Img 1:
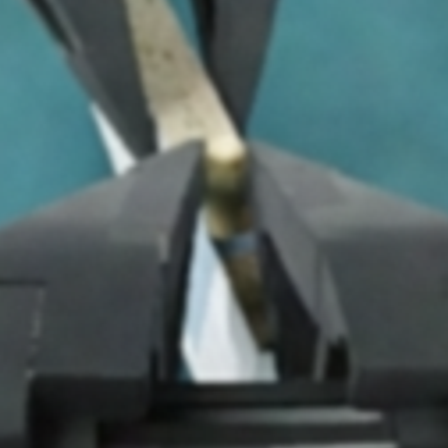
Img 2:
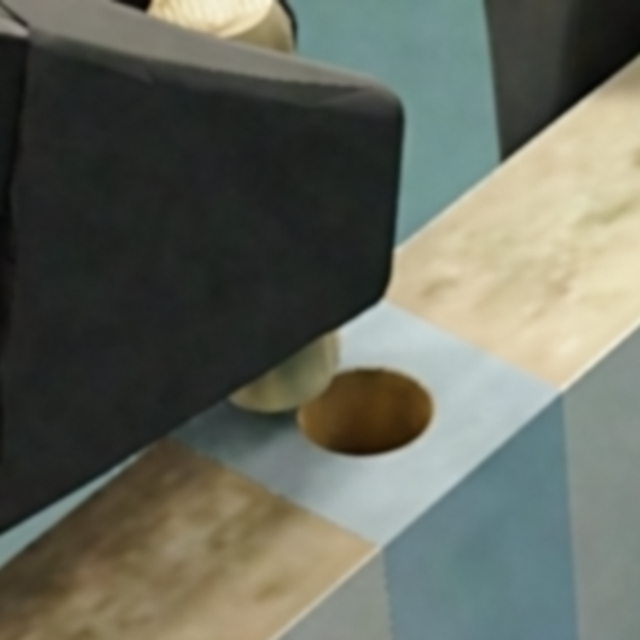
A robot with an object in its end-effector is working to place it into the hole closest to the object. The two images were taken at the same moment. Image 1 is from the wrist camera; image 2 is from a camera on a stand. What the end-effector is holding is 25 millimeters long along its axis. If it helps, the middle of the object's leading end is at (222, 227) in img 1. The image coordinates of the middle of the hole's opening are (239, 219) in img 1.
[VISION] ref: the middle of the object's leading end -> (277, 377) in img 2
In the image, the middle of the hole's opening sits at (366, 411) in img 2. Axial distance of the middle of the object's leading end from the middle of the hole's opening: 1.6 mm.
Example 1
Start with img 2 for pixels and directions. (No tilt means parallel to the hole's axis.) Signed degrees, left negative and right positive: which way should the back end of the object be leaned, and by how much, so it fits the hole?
+3°

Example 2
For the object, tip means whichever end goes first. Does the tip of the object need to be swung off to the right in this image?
No.

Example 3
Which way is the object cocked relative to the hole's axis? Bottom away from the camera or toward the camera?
toward

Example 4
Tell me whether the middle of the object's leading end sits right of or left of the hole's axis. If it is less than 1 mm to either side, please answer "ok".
left

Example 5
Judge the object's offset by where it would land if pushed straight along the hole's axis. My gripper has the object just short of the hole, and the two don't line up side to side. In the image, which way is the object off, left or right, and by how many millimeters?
Left, 4.9 mm

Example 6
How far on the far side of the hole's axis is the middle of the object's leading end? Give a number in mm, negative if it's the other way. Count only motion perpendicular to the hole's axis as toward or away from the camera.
1.9

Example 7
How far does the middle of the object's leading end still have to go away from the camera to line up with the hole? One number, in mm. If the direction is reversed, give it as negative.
-1.9

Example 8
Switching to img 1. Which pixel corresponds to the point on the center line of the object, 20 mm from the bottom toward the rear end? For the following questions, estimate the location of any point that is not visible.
(225, 165)

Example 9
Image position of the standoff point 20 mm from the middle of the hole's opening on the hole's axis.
(250, 156)

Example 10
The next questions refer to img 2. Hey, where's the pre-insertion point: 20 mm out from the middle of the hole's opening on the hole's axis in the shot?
(341, 130)

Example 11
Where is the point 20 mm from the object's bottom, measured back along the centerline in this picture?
(224, 83)

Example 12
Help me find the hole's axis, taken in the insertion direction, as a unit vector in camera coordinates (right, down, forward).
[-0.05, 0.69, 0.73]

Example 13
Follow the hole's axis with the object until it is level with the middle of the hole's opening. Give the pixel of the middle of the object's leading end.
(279, 398)

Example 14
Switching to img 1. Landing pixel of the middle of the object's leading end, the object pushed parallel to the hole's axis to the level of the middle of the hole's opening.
(221, 231)
